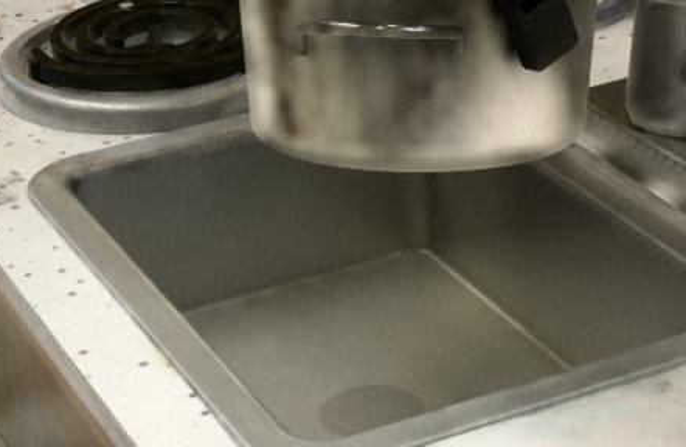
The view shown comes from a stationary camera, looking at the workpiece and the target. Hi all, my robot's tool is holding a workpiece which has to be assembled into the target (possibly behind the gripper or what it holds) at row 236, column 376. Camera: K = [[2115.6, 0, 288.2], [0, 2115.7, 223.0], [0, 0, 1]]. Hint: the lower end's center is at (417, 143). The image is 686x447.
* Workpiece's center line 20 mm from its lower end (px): (417, 88)
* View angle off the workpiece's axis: 78.3°
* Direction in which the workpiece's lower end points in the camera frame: [0.01, 0.97, 0.24]
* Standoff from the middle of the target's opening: 23.6 mm
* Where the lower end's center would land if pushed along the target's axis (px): (420, 203)
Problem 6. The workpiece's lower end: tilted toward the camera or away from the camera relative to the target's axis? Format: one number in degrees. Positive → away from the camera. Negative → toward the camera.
-12.3
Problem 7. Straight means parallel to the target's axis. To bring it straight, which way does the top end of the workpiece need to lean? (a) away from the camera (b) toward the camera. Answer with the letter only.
b
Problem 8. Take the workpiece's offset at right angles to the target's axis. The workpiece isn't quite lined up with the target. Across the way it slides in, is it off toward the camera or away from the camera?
away
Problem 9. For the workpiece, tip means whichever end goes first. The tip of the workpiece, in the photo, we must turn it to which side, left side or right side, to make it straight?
right
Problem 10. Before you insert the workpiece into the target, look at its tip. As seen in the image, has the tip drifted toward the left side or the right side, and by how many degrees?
The left side, 3.3 degrees
